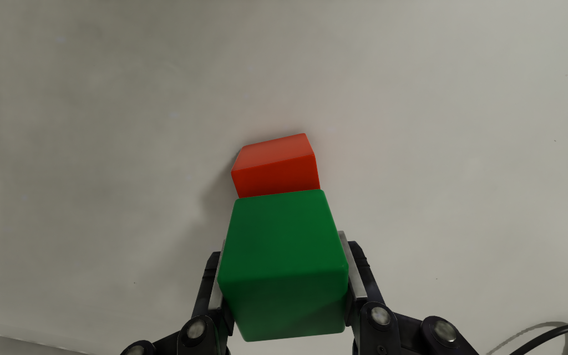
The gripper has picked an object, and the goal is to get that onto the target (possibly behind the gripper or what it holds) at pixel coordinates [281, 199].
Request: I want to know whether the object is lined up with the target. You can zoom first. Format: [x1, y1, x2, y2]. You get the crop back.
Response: [170, 90, 410, 330]
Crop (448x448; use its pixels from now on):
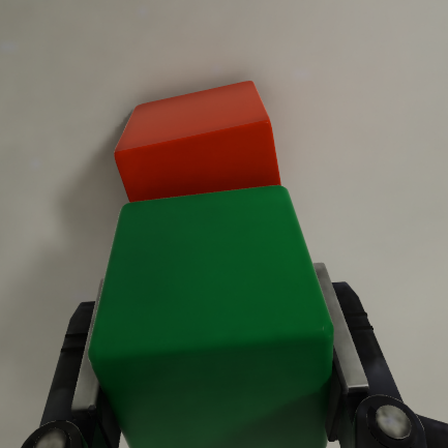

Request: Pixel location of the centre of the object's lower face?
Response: (212, 253)

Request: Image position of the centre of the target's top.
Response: (207, 205)

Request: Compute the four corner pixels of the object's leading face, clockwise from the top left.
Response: (119, 200), (286, 181), (289, 297), (152, 312)

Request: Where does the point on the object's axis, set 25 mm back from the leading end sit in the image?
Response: (216, 318)

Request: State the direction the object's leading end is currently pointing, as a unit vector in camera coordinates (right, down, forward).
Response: [-0.04, -0.53, 0.85]

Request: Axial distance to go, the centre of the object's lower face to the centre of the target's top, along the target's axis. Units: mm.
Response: 6 mm

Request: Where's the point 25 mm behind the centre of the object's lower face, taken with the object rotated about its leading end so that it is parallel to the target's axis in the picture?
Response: (214, 311)

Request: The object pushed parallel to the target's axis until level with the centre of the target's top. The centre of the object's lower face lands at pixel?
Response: (212, 241)

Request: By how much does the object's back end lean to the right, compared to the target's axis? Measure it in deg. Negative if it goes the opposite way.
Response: 1

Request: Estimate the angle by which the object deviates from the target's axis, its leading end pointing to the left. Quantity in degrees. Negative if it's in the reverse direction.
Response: 1

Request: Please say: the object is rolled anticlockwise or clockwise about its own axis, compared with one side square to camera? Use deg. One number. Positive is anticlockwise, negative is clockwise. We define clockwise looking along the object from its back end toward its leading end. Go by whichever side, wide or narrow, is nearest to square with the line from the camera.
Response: 4

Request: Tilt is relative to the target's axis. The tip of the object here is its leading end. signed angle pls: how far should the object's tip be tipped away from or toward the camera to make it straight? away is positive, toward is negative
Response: +7°

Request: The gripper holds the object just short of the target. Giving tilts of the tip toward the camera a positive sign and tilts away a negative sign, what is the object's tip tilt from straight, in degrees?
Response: +7°

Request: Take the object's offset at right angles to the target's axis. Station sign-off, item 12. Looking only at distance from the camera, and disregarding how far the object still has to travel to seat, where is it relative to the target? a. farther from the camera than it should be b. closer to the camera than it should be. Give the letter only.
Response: a

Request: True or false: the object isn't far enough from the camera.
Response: False

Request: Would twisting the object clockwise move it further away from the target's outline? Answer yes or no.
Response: Yes

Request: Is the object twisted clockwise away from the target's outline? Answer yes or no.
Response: Yes

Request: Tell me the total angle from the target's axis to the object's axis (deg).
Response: 7°
